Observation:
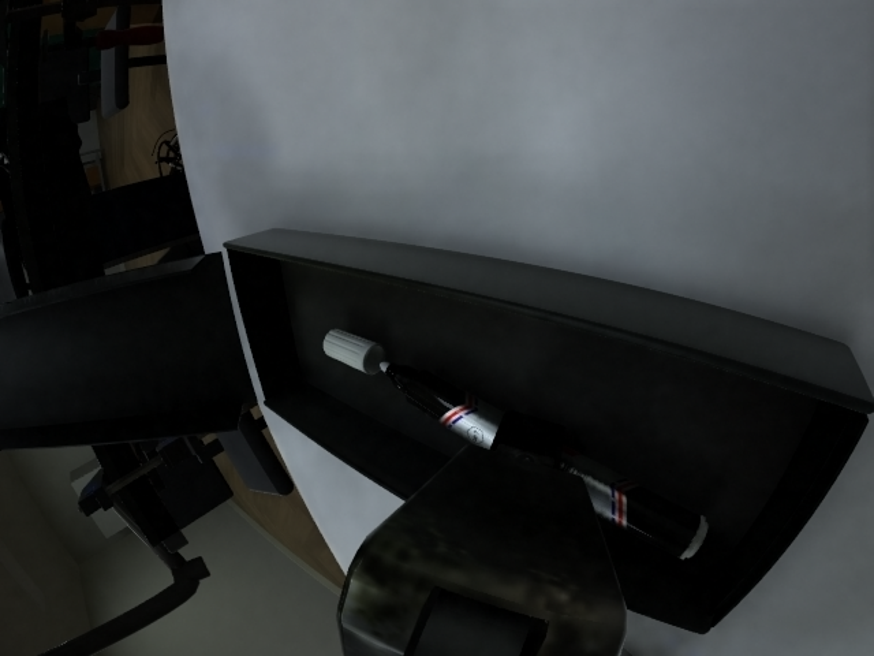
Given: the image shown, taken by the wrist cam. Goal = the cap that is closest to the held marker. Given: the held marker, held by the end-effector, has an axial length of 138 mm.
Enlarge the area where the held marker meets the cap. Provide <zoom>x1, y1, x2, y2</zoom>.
<zoom>320, 320, 460, 460</zoom>
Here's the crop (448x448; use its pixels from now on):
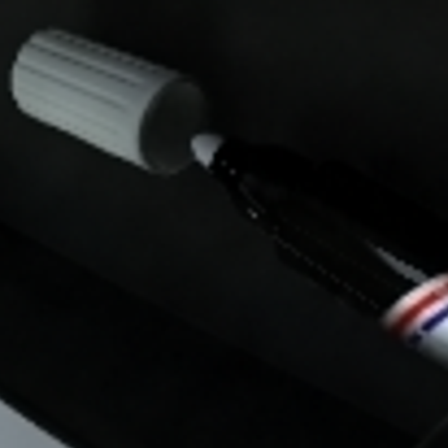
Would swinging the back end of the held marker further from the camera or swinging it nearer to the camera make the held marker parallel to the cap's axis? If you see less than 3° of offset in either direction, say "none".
Nearer
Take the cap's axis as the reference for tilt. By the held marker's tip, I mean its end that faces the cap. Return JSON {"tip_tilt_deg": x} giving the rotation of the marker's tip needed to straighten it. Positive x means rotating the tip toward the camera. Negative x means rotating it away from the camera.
{"tip_tilt_deg": -4}
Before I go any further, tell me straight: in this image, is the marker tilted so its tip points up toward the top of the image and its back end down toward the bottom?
Yes
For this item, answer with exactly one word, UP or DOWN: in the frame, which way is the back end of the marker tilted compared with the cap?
DOWN
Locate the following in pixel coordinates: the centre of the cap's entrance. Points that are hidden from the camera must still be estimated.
(177, 126)
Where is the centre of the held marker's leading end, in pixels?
(194, 139)
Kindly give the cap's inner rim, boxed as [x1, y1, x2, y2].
[145, 83, 207, 168]
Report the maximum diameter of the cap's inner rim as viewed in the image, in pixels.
88
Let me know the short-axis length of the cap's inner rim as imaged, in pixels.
58
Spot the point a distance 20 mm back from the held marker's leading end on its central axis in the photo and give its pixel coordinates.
(307, 208)
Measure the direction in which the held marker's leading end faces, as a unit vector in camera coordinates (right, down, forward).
[-0.77, -0.38, 0.51]
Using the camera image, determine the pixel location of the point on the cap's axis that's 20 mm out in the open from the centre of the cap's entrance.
(292, 172)
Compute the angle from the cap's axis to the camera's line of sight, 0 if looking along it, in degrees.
49
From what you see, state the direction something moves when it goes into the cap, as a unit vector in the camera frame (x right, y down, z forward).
[-0.79, -0.23, 0.56]
